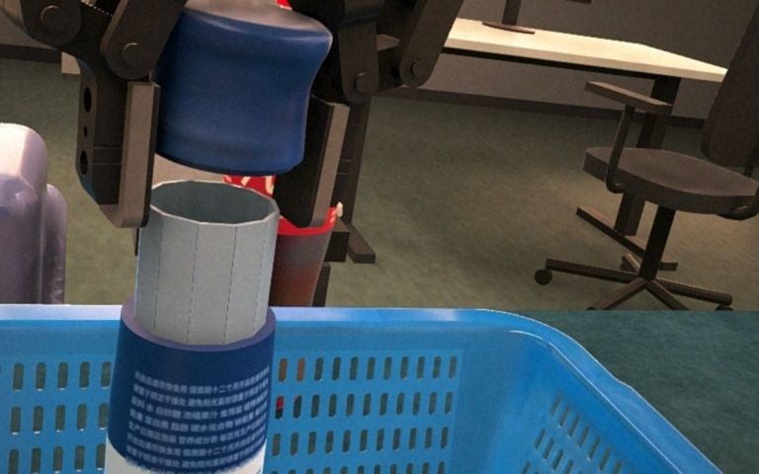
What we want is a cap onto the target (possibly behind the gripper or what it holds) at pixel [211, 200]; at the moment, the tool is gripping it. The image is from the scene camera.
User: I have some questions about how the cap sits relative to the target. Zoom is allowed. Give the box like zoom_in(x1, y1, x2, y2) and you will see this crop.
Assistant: zoom_in(20, 0, 380, 360)
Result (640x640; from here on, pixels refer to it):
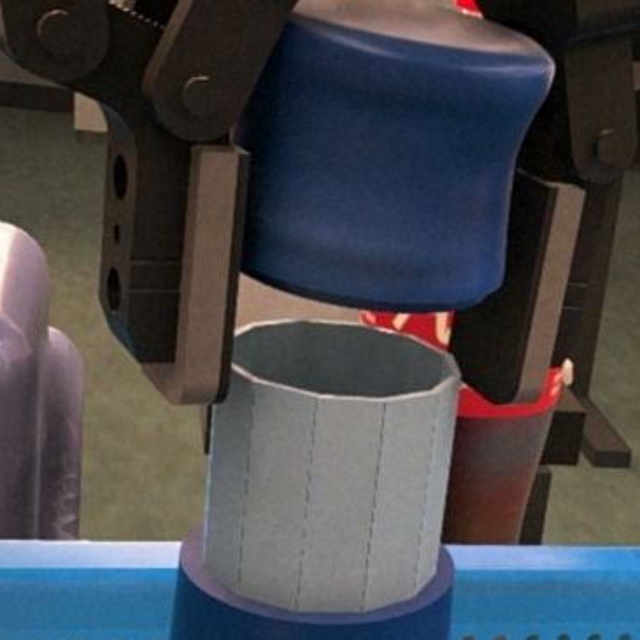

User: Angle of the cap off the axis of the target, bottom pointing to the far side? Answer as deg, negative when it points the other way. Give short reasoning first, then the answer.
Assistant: Bottom at [356, 265]
30 mm back along its center line: [386, 73]
If it were straight, that would be at [375, 70]
The difference has a component of 1.0 px to the near side
At about 0.97 px/mm, that's 1.0 / 0.97 = 1.0 mm
Its back end leans asin(1.0 / 30) = 2° that way, so its bottom points to the far side
=> 2

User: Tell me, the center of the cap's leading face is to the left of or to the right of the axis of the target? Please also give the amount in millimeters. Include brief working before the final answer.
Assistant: Bottom at [356, 265], target at [340, 356]
Gap along the axis ≈ 16.0 mm
Pushed straight on, it lands at [346, 362]
Its miss has a component of 6.6 px right
Scale that way ≈ 6.39 px/mm
Offset = 6.6 / 6.39 = 1.0 mm
=> Right, 1.0 mm

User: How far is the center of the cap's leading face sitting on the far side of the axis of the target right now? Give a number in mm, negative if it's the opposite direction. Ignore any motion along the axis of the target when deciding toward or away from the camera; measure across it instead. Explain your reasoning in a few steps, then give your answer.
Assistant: Bottom at [356, 265], target at [340, 356]
Gap along the axis ≈ 16.0 mm
Pushed straight on, it lands at [346, 362]
Its miss has a component of 5.1 px to the near side
Scale that way ≈ 2.04 px/mm
Offset = 5.1 / 2.04 = 2.5 mm
=> -2.5

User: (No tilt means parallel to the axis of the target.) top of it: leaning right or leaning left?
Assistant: right

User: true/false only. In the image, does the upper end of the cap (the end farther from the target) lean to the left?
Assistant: false
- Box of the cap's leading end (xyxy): [219, 222, 486, 313]
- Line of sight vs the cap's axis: 73°
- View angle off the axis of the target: 71°
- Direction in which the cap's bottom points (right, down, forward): [-0.22, 0.91, 0.36]
